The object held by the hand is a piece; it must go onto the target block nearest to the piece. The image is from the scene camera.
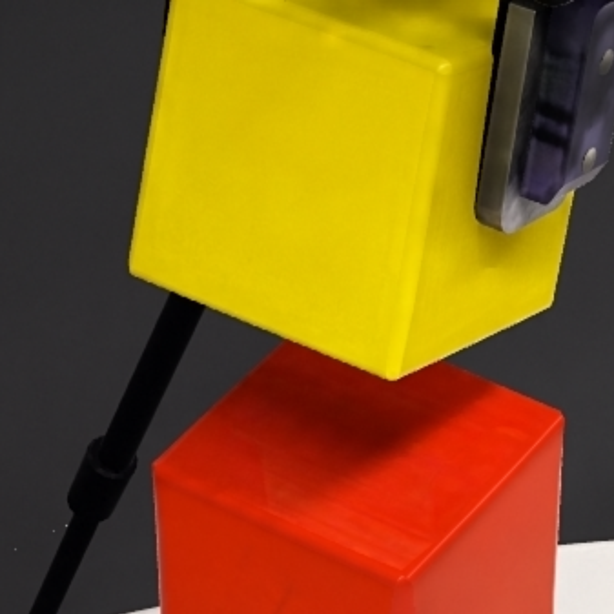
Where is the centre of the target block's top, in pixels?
[359, 435]

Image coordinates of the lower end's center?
[342, 291]

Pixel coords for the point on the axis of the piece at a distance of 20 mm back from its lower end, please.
[363, 173]

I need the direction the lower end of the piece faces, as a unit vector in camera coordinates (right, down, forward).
[-0.18, 0.90, 0.40]

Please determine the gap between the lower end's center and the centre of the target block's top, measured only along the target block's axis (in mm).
25.7

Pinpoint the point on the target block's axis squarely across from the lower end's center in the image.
[359, 309]

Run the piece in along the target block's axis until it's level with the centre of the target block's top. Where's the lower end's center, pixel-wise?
[343, 416]

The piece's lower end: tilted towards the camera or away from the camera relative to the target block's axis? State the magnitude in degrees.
16° towards

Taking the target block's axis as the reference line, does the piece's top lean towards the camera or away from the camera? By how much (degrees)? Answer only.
16° away

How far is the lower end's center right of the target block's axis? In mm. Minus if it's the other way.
-2.6

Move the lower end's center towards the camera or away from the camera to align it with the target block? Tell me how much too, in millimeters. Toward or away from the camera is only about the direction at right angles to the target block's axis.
4.6 mm towards

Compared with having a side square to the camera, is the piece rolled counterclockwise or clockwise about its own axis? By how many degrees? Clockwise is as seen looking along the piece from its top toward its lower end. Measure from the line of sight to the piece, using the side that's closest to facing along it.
29° clockwise

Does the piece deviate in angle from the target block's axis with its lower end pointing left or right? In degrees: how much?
10° left

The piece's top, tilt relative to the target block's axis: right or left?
right
